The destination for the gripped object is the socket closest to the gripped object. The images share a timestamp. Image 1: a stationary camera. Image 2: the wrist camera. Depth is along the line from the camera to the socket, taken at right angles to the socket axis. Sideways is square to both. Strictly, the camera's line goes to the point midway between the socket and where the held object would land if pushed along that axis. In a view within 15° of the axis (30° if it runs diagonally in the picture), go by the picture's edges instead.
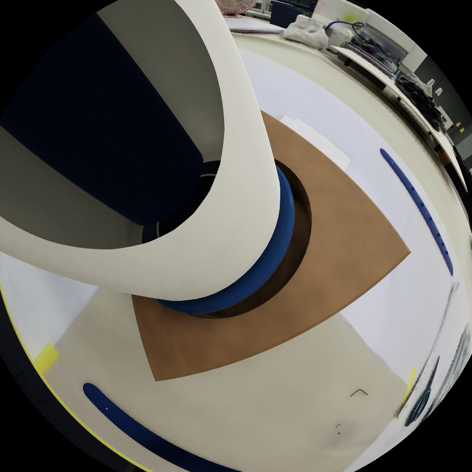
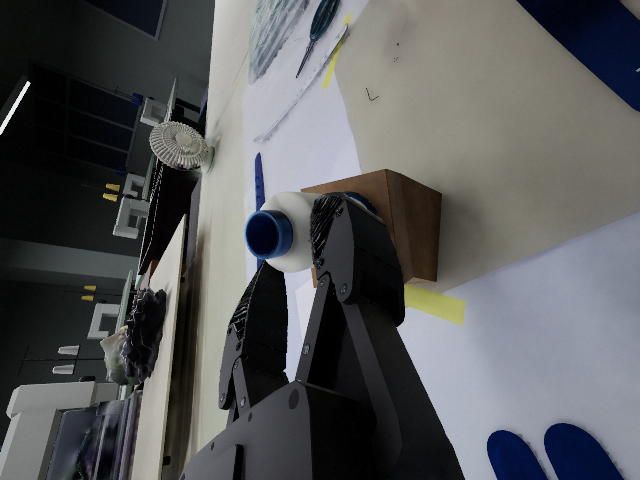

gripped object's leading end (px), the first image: [200, 218]
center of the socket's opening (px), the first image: [212, 219]
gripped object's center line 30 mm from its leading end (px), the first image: [133, 154]
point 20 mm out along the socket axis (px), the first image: [176, 182]
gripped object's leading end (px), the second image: [348, 226]
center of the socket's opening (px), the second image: [346, 226]
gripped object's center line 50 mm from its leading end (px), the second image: [318, 229]
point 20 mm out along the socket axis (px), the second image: [336, 227]
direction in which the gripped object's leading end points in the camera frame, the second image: [0.53, -0.09, 0.84]
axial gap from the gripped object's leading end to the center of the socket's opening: 2.7 mm
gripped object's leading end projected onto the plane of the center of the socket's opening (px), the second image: [349, 226]
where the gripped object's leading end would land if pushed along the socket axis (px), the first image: [204, 222]
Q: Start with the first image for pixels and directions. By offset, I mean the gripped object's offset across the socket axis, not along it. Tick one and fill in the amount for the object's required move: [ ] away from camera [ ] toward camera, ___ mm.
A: Toward camera, 1.5 mm
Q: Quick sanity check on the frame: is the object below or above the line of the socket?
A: Below
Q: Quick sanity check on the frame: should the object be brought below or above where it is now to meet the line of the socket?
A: Above
